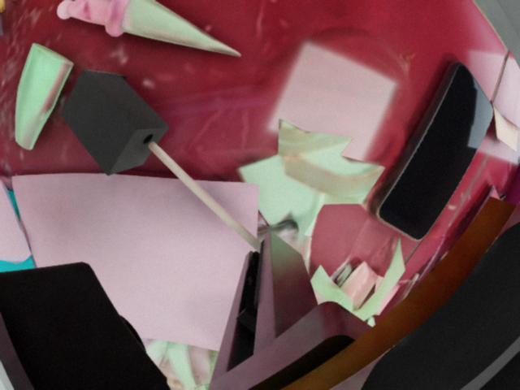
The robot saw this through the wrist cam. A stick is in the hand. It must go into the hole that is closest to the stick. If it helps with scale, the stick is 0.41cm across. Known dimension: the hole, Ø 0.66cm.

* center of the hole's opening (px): [148, 139]
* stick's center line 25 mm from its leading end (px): [182, 175]
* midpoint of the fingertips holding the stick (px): [274, 256]
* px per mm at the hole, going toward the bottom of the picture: 2.0
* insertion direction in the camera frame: [-0.71, -0.70, -0.07]
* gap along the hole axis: 3.2 mm
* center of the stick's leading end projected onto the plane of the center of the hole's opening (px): [147, 140]
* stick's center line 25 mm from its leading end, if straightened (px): [183, 178]

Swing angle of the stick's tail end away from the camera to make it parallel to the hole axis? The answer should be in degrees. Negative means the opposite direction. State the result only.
9

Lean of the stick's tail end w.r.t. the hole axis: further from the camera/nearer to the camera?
nearer

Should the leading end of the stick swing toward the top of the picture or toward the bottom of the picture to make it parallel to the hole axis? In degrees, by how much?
up, 1 degree
